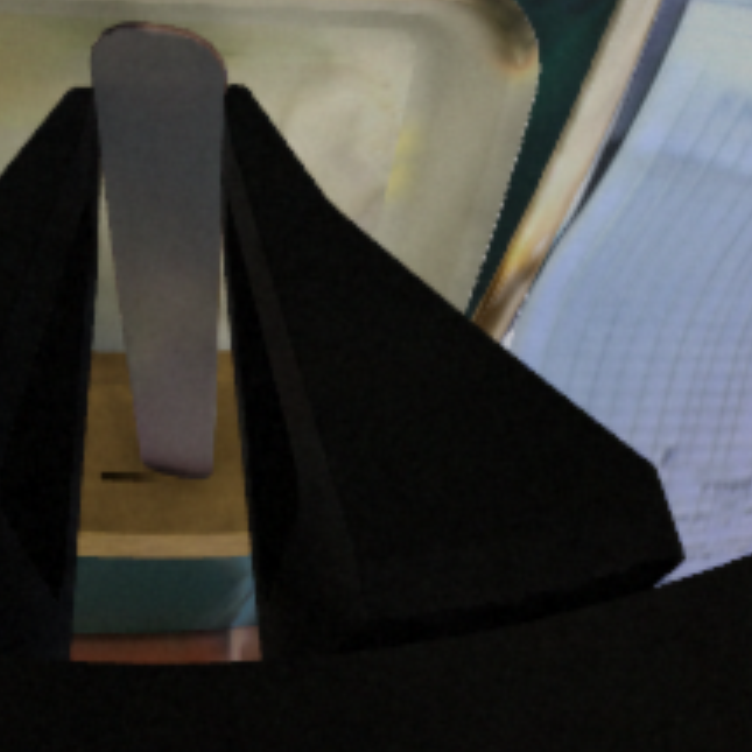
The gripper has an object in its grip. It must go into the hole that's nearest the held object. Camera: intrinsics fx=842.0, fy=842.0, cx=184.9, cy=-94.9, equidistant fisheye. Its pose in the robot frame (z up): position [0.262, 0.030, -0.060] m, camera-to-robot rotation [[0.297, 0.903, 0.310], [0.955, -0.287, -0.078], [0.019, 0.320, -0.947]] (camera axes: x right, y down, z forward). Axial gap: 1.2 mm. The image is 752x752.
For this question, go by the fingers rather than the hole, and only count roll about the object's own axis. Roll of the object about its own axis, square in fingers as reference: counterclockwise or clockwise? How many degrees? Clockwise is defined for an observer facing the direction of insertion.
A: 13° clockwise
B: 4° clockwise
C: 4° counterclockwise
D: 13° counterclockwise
A

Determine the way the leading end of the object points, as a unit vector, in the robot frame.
[0.94, -0.28, -0.21]

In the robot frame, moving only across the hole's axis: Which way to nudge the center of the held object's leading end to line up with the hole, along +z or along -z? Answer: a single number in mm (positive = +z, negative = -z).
0.1

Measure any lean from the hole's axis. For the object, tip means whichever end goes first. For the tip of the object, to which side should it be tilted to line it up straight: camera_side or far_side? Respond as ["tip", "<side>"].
["tip", "far_side"]

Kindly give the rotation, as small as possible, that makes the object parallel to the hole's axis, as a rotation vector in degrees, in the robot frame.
[1, 4, 0]

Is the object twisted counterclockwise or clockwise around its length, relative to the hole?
Clockwise

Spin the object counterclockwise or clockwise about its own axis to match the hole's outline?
Counterclockwise

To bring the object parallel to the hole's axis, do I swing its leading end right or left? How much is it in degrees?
0°

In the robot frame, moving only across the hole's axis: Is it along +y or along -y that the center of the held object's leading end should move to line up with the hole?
-y

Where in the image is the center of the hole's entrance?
(138, 477)

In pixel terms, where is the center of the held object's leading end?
(177, 475)

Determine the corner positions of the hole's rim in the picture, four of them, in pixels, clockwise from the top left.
(101, 471), (175, 472), (175, 481), (100, 480)

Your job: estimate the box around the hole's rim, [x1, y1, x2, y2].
[100, 471, 175, 481]

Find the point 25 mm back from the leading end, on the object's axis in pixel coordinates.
(175, 439)

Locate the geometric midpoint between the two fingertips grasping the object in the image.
(159, 120)

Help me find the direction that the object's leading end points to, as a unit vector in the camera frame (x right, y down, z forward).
[0.01, 0.86, 0.52]

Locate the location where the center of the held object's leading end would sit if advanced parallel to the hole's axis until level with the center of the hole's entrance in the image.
(177, 476)

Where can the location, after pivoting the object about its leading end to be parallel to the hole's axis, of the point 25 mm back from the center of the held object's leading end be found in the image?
(176, 445)
